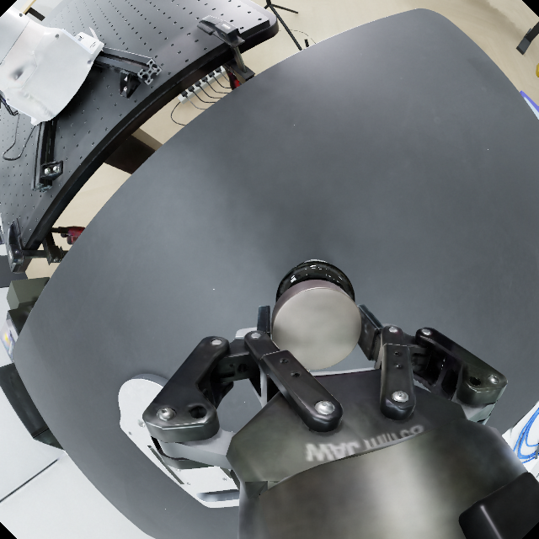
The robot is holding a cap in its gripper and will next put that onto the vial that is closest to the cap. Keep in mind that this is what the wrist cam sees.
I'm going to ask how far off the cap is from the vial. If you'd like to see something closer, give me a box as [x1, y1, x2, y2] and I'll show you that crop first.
[250, 250, 380, 380]
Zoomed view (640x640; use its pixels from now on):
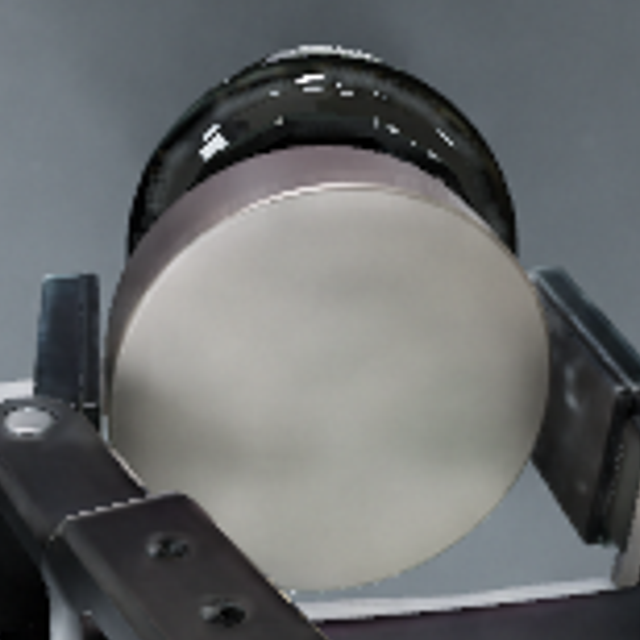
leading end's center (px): (312, 344)
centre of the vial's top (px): (324, 290)
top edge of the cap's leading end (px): (322, 144)
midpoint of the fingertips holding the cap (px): (301, 325)
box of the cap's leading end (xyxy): [104, 144, 507, 520]
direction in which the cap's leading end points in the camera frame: [-0.01, -0.21, 0.98]
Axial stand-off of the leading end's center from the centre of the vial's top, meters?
Unclear when looking along the axis: probably 0.0000 to 0.0170 m. A side view would help.
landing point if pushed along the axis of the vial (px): (311, 327)
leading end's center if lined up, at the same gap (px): (325, 305)
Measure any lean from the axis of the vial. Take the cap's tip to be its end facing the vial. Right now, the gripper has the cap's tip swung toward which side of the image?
Left
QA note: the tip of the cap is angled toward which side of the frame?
Left
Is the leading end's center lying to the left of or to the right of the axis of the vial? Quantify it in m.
0.0016 m left
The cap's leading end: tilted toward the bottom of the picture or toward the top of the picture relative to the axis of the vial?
up
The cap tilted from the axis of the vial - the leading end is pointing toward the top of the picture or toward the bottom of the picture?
up
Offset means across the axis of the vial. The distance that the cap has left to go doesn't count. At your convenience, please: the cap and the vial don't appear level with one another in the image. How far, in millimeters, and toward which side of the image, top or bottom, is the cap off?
Toward the bottom, 5.3 mm
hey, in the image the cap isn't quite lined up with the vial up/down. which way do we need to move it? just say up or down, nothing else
up
